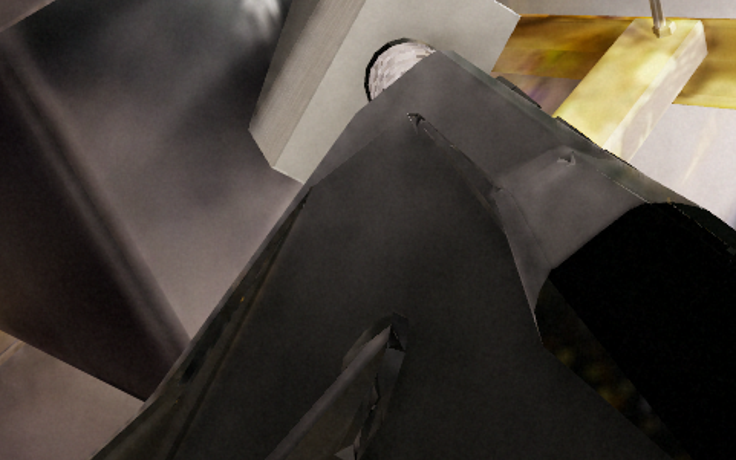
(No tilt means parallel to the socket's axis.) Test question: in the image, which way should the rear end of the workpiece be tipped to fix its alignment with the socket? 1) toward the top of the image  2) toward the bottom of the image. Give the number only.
1

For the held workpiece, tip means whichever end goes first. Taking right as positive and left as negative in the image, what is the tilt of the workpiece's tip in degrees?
8°
